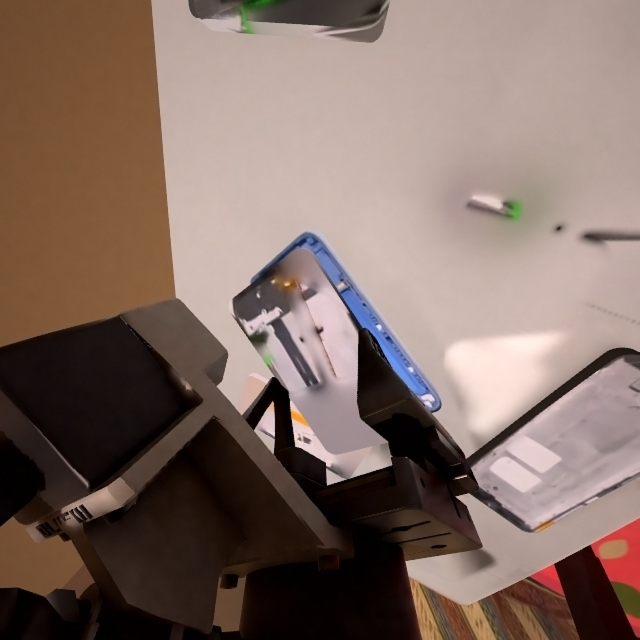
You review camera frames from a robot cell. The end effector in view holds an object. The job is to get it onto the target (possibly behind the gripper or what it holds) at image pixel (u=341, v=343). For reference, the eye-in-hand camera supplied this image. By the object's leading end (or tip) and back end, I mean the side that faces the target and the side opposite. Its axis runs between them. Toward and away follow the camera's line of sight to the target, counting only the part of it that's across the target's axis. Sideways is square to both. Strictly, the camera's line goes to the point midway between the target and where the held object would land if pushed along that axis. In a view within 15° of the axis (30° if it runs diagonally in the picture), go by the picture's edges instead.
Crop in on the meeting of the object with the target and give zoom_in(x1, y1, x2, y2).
zoom_in(190, 100, 520, 430)
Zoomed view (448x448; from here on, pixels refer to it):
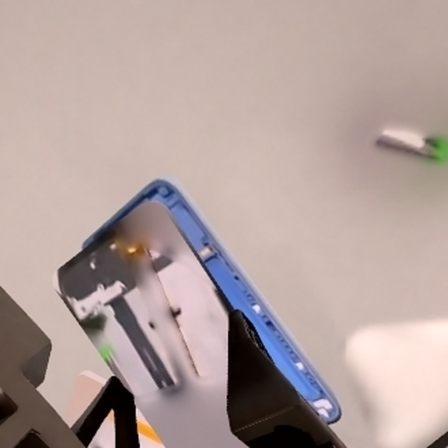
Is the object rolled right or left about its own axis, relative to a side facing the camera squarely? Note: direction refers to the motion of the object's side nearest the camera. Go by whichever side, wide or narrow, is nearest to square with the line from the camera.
Right
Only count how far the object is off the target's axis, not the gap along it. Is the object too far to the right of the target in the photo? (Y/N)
N
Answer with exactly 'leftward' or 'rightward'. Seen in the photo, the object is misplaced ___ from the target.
leftward
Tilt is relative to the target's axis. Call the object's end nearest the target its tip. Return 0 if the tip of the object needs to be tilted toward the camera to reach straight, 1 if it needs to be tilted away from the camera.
0
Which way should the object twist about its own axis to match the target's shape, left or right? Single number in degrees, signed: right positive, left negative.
-4
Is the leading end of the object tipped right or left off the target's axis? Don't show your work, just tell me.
Left
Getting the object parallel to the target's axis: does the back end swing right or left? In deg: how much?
Left, 4°
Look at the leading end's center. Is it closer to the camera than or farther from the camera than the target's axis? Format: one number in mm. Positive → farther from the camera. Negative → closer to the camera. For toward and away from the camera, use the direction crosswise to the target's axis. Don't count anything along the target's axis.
-1.4
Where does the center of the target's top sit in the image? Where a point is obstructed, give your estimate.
(206, 330)
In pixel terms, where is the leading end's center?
(181, 357)
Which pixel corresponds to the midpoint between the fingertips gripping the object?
(175, 353)
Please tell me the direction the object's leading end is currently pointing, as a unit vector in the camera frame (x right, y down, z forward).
[0.22, -0.31, 0.92]
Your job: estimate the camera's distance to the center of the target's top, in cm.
21.1 cm
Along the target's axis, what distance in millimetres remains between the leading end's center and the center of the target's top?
35.0 mm
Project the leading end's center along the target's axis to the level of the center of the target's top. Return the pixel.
(201, 325)
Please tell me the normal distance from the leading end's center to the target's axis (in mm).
4.3 mm
